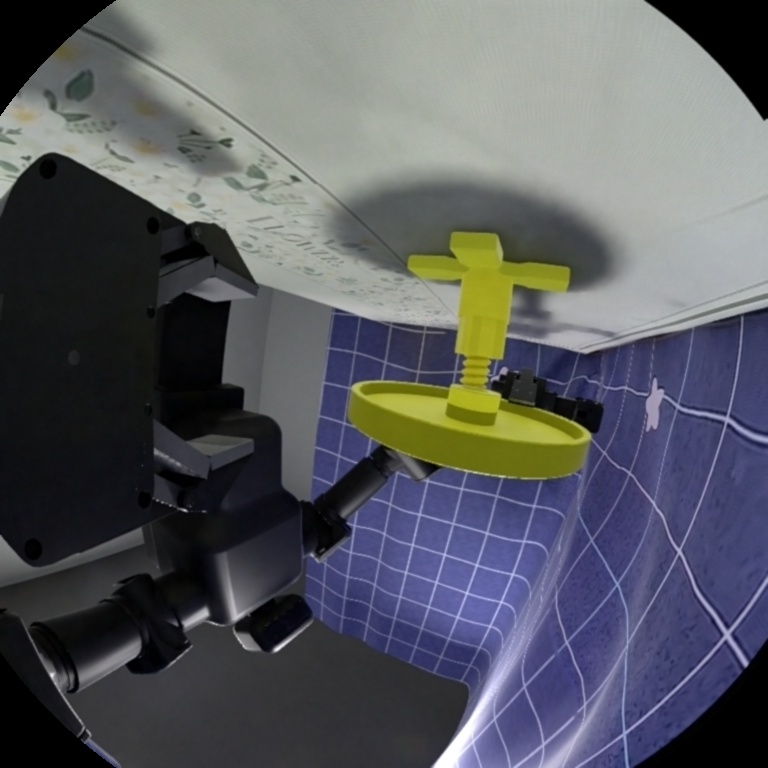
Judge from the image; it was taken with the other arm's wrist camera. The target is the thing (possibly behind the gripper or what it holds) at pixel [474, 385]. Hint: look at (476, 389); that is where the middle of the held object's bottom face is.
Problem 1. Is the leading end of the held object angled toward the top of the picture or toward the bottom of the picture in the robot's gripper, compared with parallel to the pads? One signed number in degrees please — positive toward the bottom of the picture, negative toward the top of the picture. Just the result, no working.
-90
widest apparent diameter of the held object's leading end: 51 px
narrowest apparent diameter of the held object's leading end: 5 px
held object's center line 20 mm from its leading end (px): (471, 413)
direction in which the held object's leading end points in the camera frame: [0.16, -0.98, -0.13]
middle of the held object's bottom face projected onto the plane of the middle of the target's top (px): (476, 386)
